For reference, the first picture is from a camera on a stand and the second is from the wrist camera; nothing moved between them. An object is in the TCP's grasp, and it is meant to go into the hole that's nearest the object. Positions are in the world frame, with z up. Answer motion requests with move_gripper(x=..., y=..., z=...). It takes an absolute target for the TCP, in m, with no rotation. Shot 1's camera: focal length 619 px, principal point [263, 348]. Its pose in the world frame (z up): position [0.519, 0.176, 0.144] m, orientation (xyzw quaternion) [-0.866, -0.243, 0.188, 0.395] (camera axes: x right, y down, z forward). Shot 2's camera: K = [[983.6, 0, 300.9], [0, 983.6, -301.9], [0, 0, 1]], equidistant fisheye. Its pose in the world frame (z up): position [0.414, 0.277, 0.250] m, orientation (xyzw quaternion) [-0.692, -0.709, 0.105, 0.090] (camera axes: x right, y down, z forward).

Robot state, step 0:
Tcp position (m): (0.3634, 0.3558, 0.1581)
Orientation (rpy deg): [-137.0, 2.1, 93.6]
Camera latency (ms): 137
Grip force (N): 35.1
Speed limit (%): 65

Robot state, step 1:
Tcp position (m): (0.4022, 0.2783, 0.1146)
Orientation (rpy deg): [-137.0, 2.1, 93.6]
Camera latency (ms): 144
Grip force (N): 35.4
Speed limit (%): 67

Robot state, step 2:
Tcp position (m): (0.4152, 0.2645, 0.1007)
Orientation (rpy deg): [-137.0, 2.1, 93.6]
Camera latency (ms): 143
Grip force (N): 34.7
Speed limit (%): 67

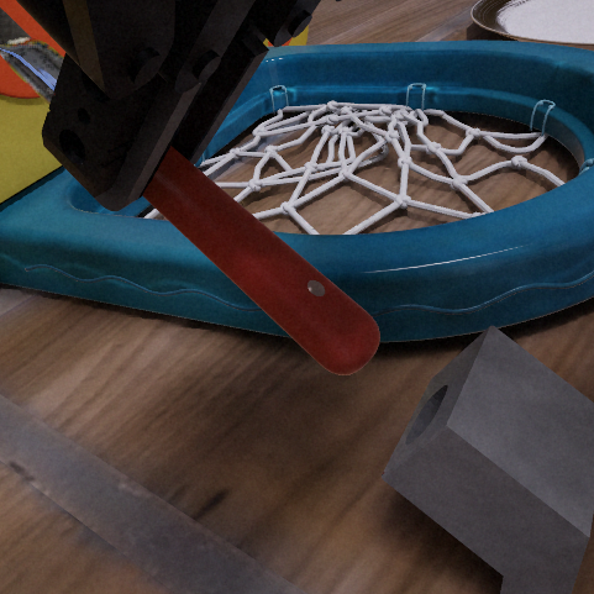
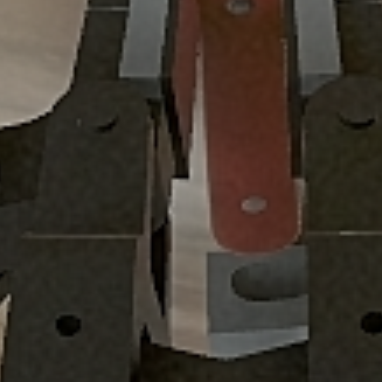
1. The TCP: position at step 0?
(0.3634, 0.3558, 0.1581)
